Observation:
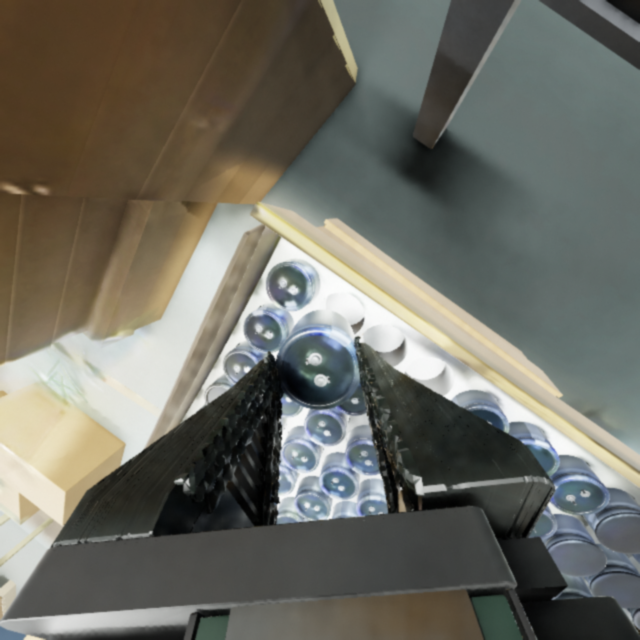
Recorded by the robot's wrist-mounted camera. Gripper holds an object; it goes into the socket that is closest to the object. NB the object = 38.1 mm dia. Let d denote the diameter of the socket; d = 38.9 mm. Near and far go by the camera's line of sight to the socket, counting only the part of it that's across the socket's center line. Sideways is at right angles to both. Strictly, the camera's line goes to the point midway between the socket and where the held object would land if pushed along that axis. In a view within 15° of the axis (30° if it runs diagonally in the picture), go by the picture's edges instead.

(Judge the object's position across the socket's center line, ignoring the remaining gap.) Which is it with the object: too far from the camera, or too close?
Too close to the camera, 2.2 mm.
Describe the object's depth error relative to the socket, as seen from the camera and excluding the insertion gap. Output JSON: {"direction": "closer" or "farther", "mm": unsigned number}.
{"direction": "closer", "mm": 2.2}
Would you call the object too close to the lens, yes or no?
Yes
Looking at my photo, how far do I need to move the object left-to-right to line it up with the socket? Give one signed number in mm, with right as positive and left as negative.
+2.8 mm
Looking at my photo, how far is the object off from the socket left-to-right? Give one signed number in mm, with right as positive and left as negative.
-2.8 mm
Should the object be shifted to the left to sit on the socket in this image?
No
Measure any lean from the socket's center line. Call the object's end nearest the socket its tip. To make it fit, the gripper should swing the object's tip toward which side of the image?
Right
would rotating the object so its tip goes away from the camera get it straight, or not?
no
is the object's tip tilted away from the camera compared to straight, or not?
yes
